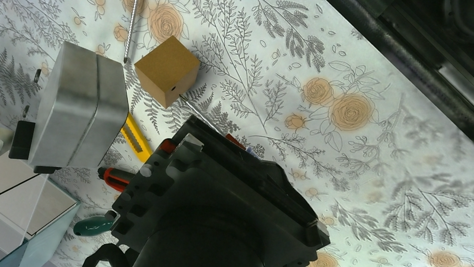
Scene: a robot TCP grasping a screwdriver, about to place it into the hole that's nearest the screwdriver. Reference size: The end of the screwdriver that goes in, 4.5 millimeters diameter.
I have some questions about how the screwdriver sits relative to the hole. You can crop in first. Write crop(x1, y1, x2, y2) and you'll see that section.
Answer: crop(130, 60, 230, 160)
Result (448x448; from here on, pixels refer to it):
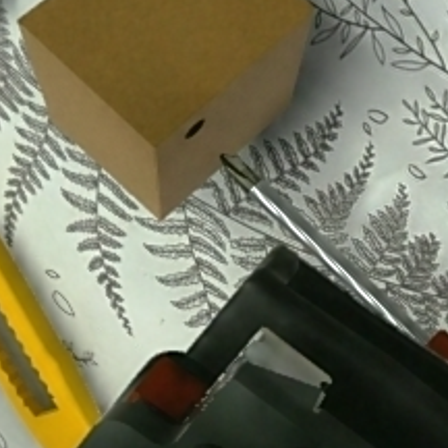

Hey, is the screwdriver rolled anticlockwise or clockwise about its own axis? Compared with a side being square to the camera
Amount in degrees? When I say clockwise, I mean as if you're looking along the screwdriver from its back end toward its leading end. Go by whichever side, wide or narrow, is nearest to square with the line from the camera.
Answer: Unclear from this view: somewhere between 23° clockwise and 21° anticlockwise. I'd look again from closer, or from another side.

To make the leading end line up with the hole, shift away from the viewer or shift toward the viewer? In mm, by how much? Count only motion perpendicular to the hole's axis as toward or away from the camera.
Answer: 2.5 mm toward

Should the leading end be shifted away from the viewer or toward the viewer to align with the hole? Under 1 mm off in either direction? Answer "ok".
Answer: Toward
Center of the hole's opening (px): (195, 129)
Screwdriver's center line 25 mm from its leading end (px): (309, 237)
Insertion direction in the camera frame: [-0.72, -0.68, -0.10]
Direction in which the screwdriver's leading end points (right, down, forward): [-0.73, -0.68, -0.06]
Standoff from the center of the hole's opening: 6.6 mm
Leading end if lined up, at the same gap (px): (219, 151)
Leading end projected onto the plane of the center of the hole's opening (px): (196, 132)
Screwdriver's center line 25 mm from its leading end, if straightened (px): (310, 238)
